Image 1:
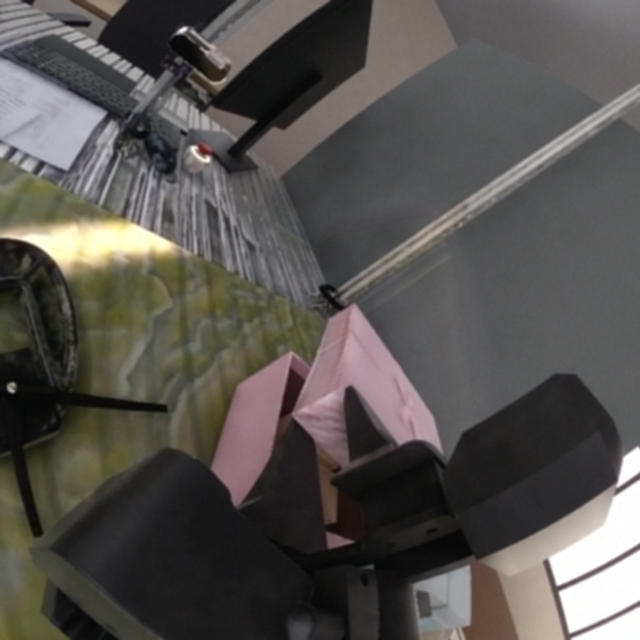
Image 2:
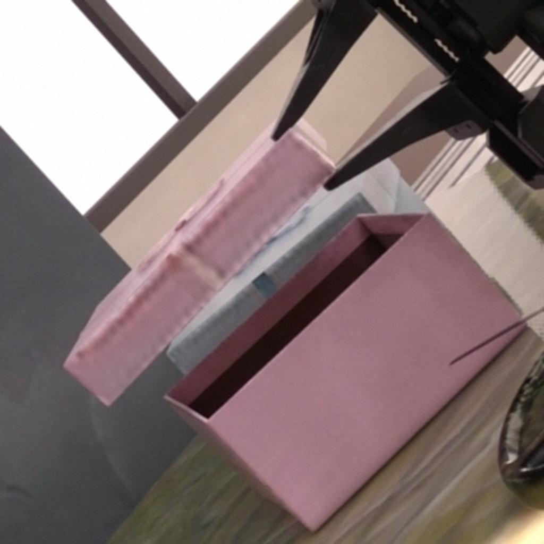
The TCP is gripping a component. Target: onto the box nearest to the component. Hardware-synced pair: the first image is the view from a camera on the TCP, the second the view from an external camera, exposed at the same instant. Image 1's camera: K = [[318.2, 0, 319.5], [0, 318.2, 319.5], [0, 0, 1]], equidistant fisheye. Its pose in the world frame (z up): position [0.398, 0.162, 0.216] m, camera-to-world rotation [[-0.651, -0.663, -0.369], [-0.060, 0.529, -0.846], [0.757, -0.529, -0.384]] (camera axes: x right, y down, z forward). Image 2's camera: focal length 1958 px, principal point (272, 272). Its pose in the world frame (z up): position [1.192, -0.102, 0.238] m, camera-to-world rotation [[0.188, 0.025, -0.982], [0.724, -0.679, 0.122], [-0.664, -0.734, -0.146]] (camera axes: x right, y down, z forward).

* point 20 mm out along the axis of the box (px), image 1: (360, 448)
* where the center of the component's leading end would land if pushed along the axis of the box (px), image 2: (279, 322)
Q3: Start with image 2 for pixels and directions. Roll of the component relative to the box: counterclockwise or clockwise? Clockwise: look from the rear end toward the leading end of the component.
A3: clockwise
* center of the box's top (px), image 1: (340, 456)
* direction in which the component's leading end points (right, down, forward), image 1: [-0.79, 0.53, 0.30]
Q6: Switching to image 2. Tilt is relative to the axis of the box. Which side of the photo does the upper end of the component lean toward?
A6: The left.
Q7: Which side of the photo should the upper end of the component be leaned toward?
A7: The right.
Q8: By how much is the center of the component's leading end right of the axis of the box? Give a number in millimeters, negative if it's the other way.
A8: -7.2
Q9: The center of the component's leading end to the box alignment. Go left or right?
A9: right
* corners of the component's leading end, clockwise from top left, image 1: (328, 318), (410, 429), (425, 551), (291, 414)
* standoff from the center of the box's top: 39.4 mm
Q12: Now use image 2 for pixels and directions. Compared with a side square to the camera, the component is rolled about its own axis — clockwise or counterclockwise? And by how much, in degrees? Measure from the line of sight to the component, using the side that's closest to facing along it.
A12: clockwise, 8°
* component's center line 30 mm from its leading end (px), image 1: (407, 408)
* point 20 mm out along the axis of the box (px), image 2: (261, 281)
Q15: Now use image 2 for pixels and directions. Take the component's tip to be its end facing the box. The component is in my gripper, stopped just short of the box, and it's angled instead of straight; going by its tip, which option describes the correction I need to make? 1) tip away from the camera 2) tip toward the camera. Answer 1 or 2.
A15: 1
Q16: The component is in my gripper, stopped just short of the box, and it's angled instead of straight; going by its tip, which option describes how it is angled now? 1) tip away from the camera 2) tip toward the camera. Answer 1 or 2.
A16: 2
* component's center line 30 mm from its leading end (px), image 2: (182, 223)
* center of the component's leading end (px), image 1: (374, 425)
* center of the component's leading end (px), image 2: (226, 264)
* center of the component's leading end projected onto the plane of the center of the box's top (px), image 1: (334, 444)
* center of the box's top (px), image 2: (287, 310)
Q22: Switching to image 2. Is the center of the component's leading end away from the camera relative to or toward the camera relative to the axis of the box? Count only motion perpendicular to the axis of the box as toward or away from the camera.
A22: toward
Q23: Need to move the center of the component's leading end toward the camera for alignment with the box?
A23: no
